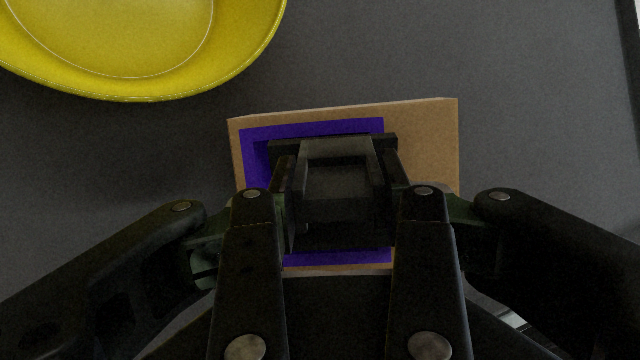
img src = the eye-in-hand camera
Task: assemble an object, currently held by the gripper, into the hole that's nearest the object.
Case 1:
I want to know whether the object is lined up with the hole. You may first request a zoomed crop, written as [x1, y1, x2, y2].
[210, 60, 500, 350]
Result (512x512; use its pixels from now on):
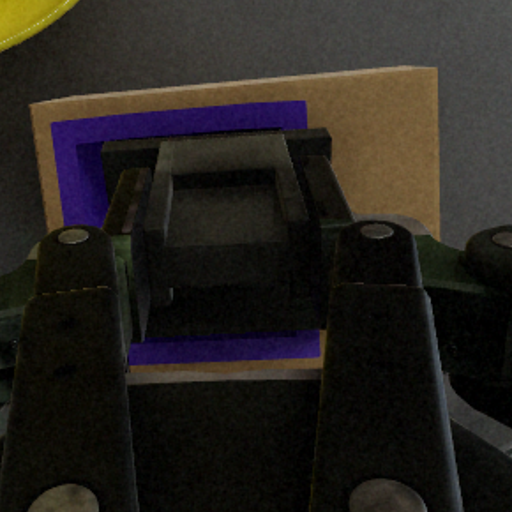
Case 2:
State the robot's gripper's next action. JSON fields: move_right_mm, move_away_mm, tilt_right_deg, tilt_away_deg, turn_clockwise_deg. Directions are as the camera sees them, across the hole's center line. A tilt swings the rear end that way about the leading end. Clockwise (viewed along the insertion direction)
{"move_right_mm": -8.9, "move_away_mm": 7.1, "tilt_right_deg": -8, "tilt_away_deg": -10, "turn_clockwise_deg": -2}
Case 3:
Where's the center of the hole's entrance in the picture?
(187, 241)
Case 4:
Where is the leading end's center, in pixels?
(221, 238)
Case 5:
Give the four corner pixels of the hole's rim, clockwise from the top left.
(75, 142), (283, 125), (296, 336), (101, 345)
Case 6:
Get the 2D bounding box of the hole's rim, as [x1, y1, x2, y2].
[75, 125, 296, 345]
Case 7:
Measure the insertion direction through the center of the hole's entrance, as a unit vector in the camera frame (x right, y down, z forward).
[0.10, -0.22, 0.97]
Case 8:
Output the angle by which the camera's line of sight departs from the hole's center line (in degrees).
16°
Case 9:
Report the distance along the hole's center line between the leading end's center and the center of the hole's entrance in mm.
10.8 mm
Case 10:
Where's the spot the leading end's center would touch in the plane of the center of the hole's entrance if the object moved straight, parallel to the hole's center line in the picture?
(223, 228)
